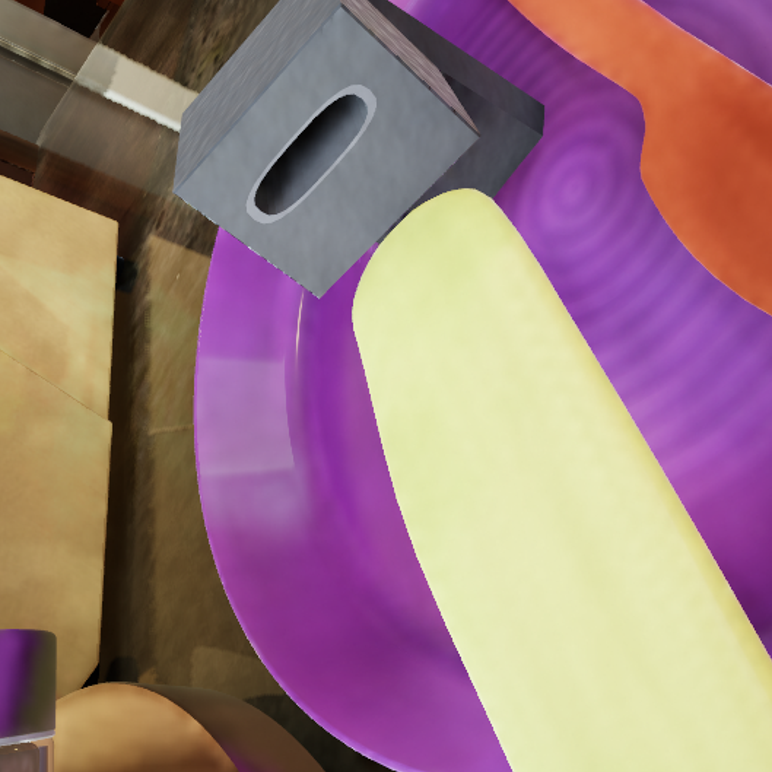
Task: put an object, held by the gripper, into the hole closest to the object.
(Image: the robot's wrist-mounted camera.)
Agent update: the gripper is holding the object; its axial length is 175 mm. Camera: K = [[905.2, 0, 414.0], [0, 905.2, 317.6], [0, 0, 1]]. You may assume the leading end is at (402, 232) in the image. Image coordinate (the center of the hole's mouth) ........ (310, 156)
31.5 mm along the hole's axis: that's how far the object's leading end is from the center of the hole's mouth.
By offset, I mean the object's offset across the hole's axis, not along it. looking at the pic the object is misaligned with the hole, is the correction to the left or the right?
to the left

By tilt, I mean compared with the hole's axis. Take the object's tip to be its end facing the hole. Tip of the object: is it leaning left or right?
Left.

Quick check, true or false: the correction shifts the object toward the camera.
False

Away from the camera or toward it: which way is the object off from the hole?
toward

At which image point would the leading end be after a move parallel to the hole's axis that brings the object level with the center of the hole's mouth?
(364, 127)

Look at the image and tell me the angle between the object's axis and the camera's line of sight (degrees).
29

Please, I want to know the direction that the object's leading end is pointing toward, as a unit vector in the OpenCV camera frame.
[-0.23, -0.52, 0.83]

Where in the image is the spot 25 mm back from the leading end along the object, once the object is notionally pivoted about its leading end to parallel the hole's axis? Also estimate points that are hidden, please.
(451, 368)

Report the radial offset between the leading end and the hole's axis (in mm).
8.3
